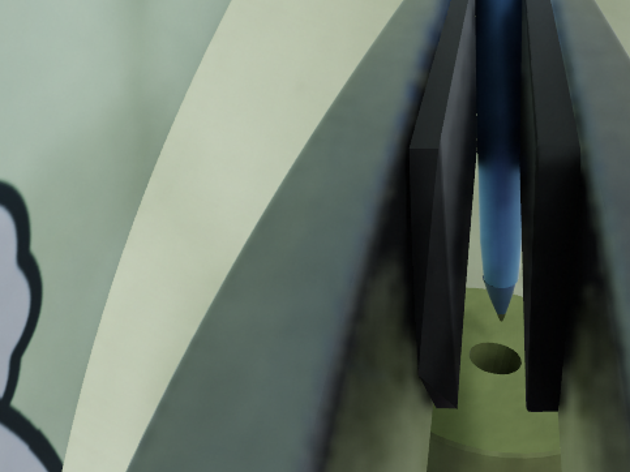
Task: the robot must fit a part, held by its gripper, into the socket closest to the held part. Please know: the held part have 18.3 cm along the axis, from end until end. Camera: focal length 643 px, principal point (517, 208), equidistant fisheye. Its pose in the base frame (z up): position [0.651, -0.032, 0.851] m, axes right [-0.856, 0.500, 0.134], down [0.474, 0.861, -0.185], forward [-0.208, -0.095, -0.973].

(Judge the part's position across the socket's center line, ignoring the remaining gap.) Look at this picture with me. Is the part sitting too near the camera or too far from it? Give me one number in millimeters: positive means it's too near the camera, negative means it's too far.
-5 mm
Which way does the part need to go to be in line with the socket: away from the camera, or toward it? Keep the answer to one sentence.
It needs to go toward the camera.
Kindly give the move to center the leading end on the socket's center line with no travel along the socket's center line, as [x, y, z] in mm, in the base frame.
[1.9, 2.1, 4.0]
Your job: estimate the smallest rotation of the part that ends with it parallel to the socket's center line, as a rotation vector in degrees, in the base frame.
[-1, -9, -10]
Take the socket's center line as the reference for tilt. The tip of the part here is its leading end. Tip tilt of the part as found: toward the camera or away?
As found, the tip is tilted 6° away from the camera.
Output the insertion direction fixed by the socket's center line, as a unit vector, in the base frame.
[0.52, 0.63, -0.57]
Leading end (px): (501, 320)
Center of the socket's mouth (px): (495, 358)
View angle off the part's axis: 52°
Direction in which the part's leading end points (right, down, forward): [0.01, 0.88, 0.47]
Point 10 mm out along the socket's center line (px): (507, 310)
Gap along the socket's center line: 5 mm
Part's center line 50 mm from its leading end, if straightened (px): (569, 33)
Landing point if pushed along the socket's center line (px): (496, 341)
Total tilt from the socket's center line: 13°
